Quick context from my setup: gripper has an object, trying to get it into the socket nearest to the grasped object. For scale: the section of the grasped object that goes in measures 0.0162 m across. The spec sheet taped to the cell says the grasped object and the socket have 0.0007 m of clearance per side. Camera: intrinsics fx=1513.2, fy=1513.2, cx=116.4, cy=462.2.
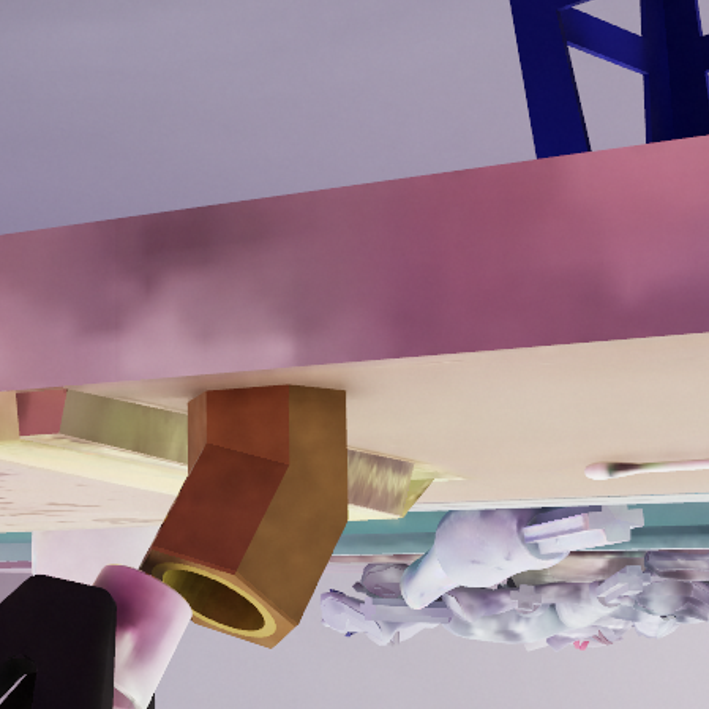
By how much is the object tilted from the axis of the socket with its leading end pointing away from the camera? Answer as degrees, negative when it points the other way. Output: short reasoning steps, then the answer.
If it were straight, the object would be seen about 71° from end-on
It's seen about 72° from end-on
Its back end leans 72 - 71 = 1° away from the camera, so its leading end points towards the camera
Answer: -1

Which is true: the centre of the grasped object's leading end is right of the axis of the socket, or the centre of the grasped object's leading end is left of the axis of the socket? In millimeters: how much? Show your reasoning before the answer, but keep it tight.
Leading end at (147, 591), socket at (213, 600)
Gap along the axis ≈ 3.3 mm
Pushed straight in, it lands at (156, 573)
Its miss has a component of 62.7 px left
Scale that way ≈ 6.42 px/mm
Offset = 62.7 / 6.42 = 9.8 mm
Answer: 9.8 mm left
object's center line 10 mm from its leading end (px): (118, 645)
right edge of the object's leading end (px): (192, 615)
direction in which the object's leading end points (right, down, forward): [0.46, -0.81, 0.37]
